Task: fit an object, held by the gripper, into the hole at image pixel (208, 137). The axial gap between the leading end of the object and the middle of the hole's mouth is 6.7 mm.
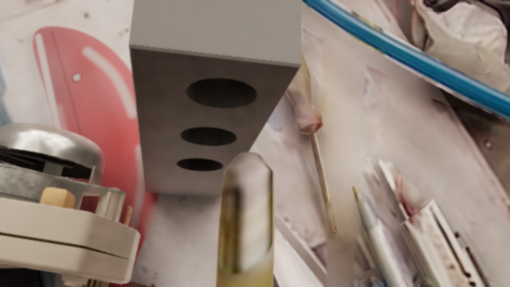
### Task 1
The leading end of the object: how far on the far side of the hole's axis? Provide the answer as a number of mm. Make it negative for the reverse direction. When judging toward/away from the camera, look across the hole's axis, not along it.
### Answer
-6
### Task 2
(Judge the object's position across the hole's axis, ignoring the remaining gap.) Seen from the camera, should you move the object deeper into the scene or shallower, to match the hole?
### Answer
Deeper
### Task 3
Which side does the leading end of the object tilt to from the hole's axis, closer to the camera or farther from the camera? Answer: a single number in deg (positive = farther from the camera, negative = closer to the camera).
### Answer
-1
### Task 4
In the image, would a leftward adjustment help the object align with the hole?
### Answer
Yes
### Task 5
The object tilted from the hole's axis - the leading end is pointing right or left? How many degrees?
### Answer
right, 1°
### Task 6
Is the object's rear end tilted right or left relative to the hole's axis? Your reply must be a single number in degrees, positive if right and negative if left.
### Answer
-1
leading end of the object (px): (249, 154)
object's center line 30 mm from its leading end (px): (245, 268)
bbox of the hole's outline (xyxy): [180, 127, 236, 145]
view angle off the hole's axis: 71°
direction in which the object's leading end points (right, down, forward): [0.03, -0.95, 0.30]
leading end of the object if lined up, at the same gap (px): (207, 159)
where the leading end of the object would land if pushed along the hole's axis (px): (250, 131)
